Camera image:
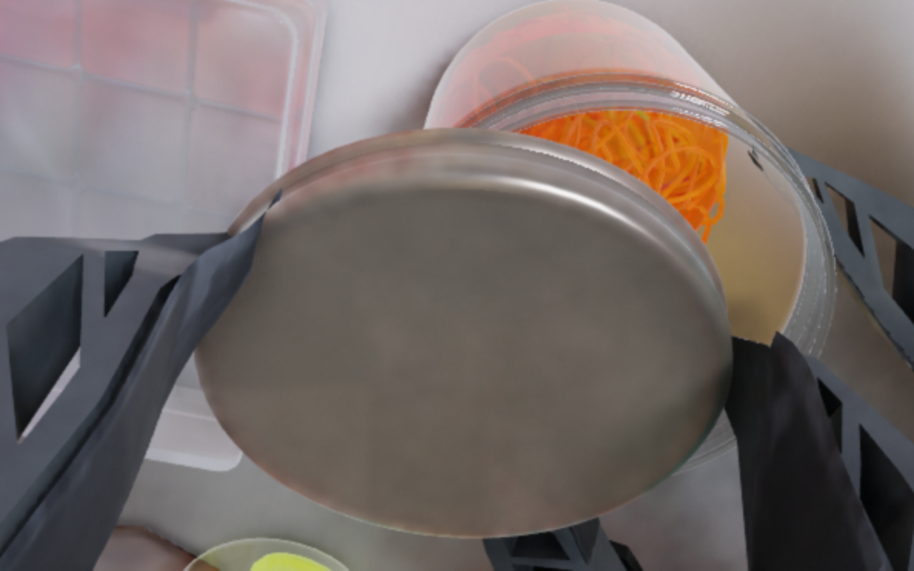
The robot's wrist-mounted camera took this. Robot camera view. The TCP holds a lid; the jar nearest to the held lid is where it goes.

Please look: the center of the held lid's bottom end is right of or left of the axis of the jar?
Left

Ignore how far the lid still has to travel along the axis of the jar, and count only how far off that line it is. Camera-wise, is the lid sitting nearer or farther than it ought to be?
nearer

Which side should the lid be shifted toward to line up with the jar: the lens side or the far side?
the far side

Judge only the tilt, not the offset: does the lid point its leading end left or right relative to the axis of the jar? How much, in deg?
Right, 1.5°

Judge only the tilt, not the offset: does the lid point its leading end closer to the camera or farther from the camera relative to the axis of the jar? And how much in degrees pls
Closer, 11.5°

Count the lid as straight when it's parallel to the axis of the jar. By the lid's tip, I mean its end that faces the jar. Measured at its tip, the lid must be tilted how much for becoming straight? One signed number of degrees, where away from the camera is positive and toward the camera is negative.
+11.5°

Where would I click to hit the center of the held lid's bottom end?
(466, 347)

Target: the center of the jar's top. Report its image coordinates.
(608, 318)

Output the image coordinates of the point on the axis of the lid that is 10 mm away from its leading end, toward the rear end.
(462, 395)

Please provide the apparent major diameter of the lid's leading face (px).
521 px

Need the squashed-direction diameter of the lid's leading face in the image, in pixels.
370 px

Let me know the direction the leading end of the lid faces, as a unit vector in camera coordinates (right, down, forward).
[0.01, -0.58, 0.81]

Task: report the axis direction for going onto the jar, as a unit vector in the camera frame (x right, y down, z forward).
[0.00, -0.41, 0.91]

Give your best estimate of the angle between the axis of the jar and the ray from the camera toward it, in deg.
33.7°

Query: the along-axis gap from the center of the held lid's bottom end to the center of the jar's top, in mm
12.0 mm

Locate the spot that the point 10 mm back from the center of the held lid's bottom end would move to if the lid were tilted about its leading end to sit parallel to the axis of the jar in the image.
(463, 386)

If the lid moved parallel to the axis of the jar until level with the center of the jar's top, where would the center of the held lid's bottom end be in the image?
(469, 307)
